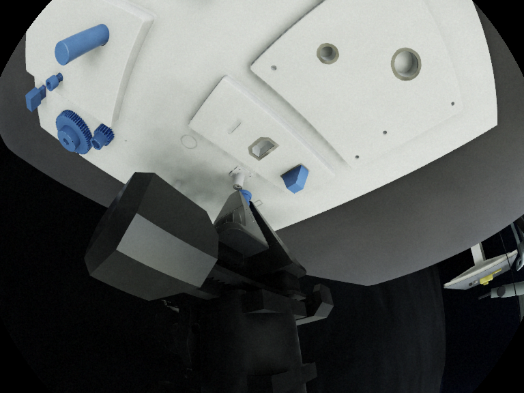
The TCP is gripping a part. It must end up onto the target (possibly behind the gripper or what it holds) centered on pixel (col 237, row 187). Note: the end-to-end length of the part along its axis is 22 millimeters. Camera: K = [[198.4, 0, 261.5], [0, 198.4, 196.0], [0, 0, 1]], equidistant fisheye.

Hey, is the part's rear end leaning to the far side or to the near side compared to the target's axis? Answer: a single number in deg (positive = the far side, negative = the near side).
1.6
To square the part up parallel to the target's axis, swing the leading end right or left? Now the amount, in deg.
left, 0.4 deg
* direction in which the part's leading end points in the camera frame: [0.14, -0.81, 0.57]
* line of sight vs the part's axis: 55.6 deg
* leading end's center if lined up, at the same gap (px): x=236, y=190
